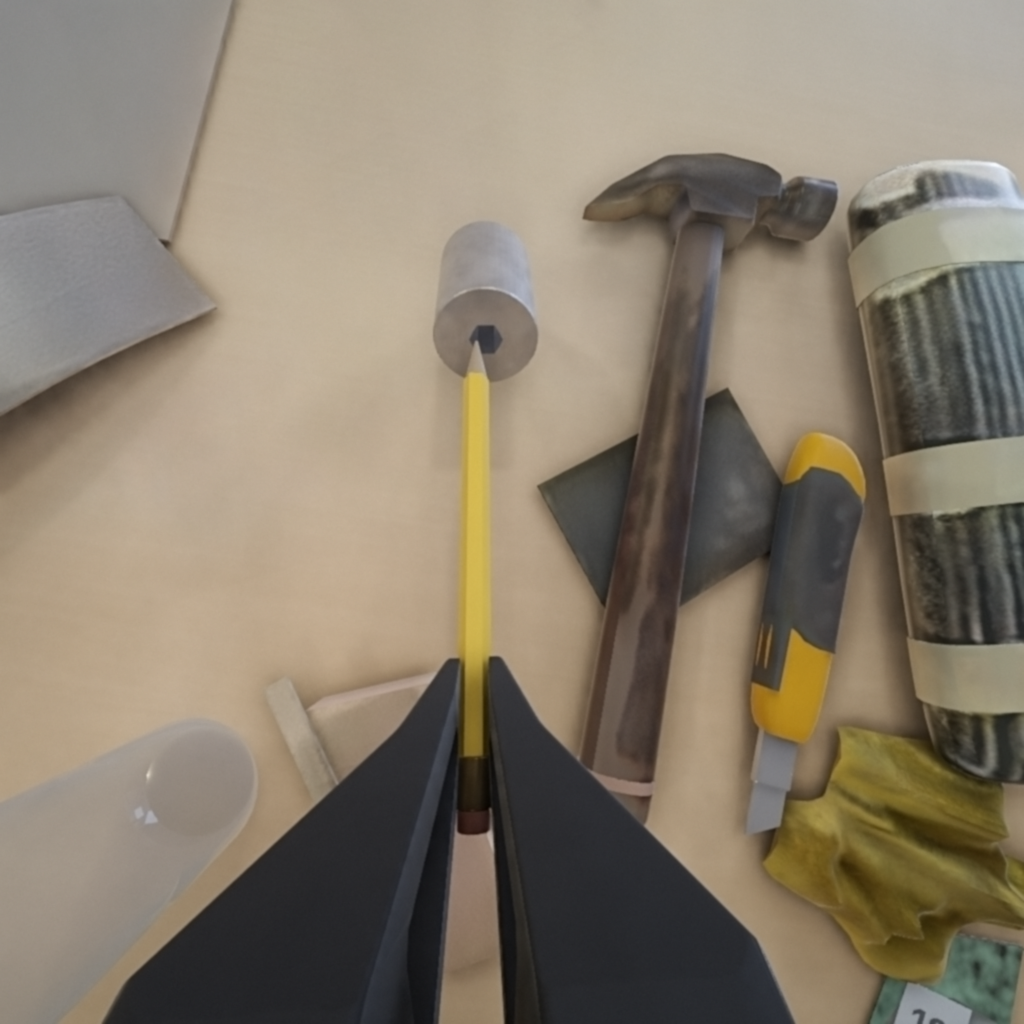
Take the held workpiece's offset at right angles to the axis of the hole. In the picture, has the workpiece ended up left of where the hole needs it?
Yes
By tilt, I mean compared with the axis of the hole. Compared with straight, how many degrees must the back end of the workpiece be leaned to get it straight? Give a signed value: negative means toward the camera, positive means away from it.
-13°
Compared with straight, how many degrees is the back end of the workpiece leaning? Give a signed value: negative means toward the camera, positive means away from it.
+13°
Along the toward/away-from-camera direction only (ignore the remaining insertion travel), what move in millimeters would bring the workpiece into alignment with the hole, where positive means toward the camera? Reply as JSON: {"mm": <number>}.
{"mm": -7.0}
